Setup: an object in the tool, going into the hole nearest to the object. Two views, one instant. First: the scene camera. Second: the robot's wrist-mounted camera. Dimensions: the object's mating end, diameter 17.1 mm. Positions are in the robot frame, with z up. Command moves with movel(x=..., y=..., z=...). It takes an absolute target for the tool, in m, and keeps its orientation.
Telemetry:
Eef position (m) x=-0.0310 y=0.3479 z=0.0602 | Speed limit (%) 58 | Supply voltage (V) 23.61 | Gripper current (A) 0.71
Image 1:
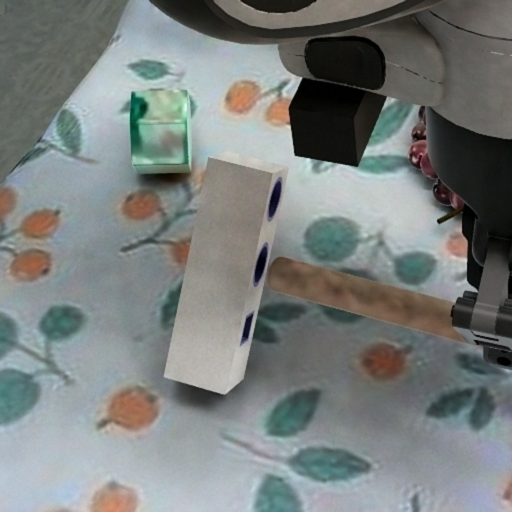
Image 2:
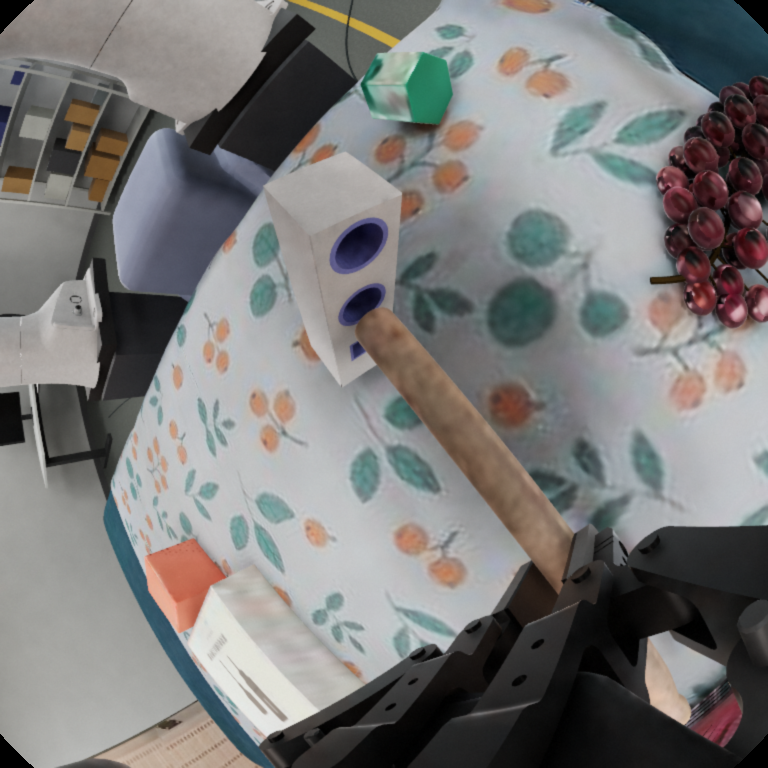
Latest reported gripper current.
0.71 A
